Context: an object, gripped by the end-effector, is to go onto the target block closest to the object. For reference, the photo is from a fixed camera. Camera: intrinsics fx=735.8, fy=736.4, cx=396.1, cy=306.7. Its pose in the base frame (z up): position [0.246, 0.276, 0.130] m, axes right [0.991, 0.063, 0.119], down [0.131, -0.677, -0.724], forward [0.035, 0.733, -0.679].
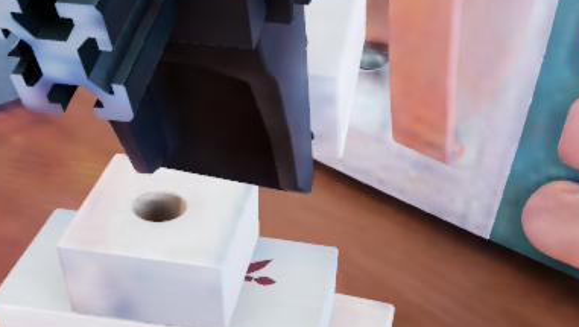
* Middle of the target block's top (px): x=165, y=205
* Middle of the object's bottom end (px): x=264, y=84
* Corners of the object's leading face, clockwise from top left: x=197, y=19, x=365, y=35, x=342, y=160, x=147, y=141
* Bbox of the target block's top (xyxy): [53, 152, 259, 268]
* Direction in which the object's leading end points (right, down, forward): [-0.04, 0.56, 0.82]
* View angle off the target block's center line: 54.3°
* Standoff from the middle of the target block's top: 27.1 mm
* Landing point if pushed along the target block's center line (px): x=264, y=219
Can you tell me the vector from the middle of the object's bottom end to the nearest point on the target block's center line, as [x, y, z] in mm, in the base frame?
[-18.7, 0.2, 0.0]
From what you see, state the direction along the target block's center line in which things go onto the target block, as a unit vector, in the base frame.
[0.00, 0.00, -1.00]
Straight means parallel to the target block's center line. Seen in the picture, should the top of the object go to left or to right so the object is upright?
right
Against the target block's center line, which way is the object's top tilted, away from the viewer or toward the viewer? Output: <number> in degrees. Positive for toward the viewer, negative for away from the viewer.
11.4
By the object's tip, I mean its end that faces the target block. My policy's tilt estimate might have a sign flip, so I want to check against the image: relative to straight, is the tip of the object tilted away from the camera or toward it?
The tip is tilted away from the camera.
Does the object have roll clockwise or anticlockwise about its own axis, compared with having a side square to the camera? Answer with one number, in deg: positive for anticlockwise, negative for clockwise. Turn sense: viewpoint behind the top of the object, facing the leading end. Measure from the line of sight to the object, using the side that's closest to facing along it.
-15.7
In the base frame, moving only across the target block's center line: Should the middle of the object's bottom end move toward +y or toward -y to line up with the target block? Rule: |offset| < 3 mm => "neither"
neither
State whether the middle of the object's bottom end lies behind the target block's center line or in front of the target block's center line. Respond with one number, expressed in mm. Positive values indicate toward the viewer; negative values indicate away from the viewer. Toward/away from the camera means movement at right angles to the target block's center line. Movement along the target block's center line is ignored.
5.2
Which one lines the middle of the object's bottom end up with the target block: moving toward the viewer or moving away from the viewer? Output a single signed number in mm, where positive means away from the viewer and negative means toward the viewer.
5.2
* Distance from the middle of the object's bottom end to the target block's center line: 18.7 mm
